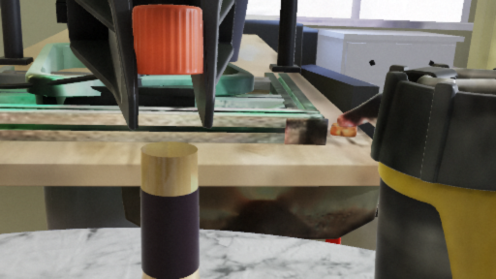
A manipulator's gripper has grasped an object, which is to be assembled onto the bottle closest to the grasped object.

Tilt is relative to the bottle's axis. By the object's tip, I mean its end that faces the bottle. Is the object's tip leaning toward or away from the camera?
It's leaning toward the camera.
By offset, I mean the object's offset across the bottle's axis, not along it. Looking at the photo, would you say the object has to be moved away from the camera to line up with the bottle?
Yes
